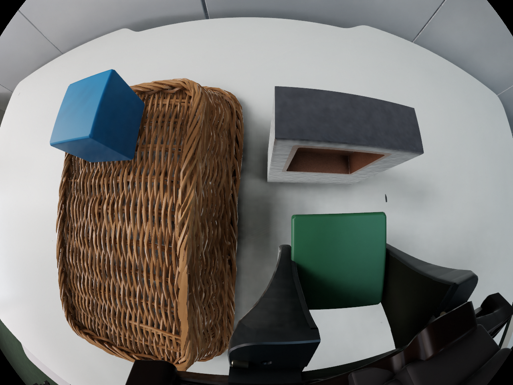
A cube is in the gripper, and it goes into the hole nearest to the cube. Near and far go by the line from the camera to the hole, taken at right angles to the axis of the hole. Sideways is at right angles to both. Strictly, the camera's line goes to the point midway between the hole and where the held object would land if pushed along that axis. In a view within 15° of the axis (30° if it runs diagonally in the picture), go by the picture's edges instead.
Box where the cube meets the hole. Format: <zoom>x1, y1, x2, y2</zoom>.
<zoom>220, 130, 450, 360</zoom>
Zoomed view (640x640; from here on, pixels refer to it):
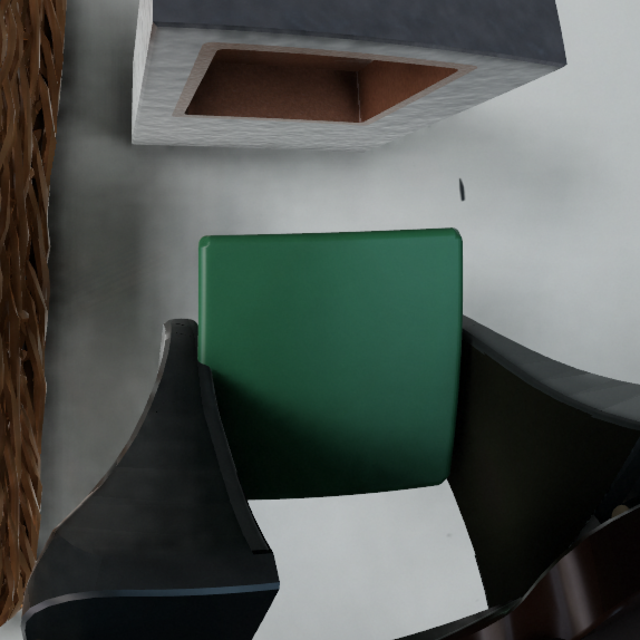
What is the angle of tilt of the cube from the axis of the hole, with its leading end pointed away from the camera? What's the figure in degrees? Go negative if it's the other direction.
-1
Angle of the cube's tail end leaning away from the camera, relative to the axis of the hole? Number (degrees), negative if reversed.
1
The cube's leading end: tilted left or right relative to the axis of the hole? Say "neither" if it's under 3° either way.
neither
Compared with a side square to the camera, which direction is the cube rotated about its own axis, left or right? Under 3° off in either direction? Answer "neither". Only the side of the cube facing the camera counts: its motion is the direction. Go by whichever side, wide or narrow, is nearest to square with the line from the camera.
Right
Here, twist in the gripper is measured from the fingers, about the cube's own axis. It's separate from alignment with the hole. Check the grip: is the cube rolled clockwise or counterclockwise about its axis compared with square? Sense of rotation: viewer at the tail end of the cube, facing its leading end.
Counterclockwise
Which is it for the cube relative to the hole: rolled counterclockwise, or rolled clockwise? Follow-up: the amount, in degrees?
9° counterclockwise
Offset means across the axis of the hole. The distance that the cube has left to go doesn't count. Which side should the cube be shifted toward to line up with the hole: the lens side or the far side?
the far side
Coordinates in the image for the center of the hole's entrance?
(307, 93)
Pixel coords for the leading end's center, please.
(312, 235)
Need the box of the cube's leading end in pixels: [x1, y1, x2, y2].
[198, 226, 464, 239]
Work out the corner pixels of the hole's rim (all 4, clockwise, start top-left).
(218, 48), (461, 69), (361, 123), (183, 114)
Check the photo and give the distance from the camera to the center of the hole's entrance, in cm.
13.7 cm
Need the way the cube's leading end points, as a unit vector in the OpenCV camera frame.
[0.00, -0.99, 0.13]
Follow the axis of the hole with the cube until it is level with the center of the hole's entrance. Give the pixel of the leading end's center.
(309, 87)
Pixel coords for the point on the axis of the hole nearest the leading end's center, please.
(310, 235)
